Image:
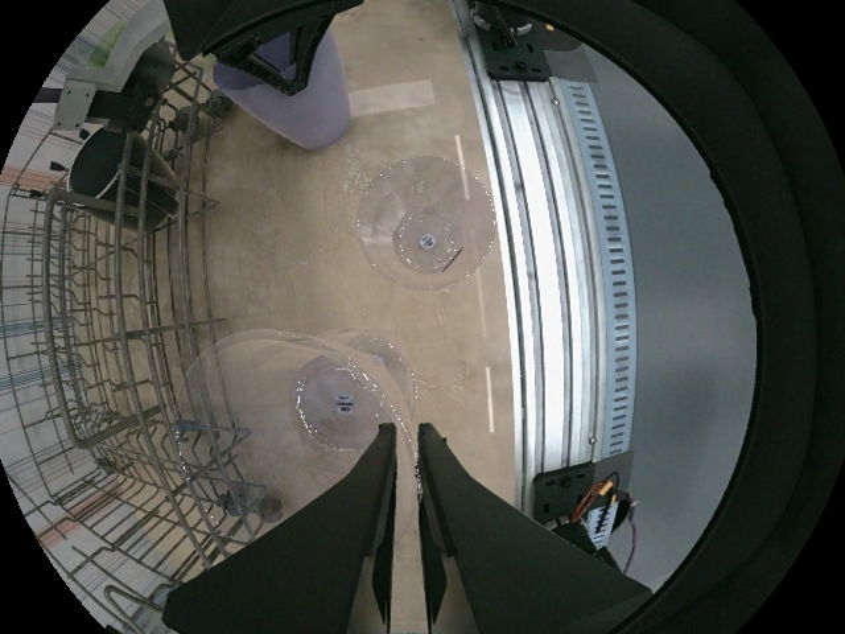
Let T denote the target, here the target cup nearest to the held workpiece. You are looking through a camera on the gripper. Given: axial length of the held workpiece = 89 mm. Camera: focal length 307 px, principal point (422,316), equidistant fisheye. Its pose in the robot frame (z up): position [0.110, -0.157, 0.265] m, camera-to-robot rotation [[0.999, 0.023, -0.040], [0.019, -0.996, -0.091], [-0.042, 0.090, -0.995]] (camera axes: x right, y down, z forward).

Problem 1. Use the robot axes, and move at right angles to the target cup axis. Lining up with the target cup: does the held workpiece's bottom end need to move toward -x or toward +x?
-x
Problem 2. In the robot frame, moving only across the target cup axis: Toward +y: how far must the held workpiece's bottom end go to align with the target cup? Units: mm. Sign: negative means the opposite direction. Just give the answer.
-2
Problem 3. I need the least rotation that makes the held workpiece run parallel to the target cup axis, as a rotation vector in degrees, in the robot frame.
[7, -3, 0]
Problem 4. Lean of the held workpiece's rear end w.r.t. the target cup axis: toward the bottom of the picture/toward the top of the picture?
Up
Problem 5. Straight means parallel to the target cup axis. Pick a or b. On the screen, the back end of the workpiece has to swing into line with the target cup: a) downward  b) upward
a
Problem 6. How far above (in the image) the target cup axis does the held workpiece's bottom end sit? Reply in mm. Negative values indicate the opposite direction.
2
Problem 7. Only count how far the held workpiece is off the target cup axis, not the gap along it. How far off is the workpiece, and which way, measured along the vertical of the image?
2 mm toward the top
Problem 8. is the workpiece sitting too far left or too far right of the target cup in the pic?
too far right
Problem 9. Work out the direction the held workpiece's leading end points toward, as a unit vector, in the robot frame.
[-0.05, -0.12, -0.99]
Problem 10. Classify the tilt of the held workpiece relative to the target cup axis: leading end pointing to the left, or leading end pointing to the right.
Left
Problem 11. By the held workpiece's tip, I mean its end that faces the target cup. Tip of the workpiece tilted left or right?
Left
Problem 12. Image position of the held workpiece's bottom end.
(346,402)
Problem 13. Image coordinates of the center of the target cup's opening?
(351,393)
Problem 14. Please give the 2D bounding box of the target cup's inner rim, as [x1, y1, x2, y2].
[295, 331, 413, 448]
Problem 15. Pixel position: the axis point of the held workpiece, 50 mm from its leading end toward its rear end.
(317,431)
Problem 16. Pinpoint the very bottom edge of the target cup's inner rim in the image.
(355,448)
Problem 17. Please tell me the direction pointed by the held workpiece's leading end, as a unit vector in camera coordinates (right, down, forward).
[-0.01, 0.03, 1.00]
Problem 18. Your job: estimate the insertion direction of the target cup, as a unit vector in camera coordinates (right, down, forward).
[0.04, -0.09, 1.00]
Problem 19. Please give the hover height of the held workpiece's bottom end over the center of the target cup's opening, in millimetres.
21 mm
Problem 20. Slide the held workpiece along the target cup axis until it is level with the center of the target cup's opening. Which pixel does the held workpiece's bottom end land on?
(355,390)
